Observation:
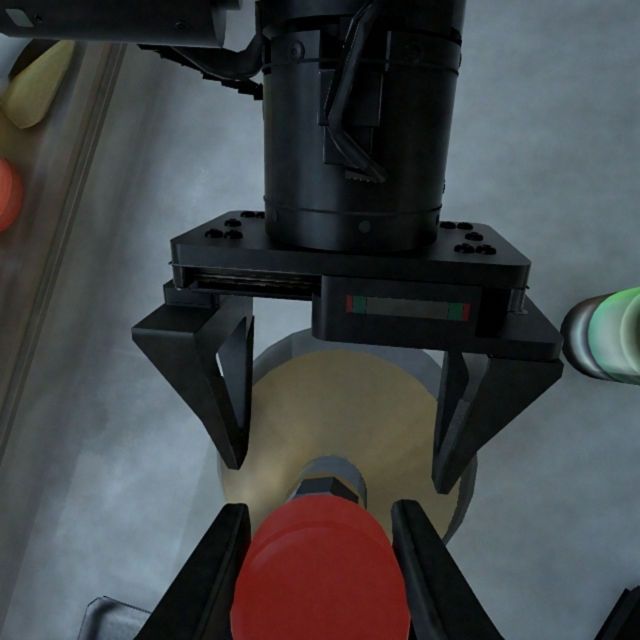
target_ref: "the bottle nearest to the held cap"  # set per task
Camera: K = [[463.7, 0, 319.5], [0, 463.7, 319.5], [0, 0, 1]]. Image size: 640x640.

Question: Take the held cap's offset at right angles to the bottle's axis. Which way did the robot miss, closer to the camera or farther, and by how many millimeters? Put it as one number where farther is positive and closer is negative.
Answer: -9.3 mm
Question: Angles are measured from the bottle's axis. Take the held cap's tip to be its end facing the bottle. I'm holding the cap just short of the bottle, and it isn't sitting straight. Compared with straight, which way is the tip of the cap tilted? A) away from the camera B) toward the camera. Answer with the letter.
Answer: A
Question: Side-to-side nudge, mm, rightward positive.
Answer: -2.9 mm
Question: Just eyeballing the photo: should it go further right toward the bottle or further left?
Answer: It should go further left.
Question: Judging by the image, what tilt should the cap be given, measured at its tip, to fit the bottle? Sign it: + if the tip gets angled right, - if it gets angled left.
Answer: 6°
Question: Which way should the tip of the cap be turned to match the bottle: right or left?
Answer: Right
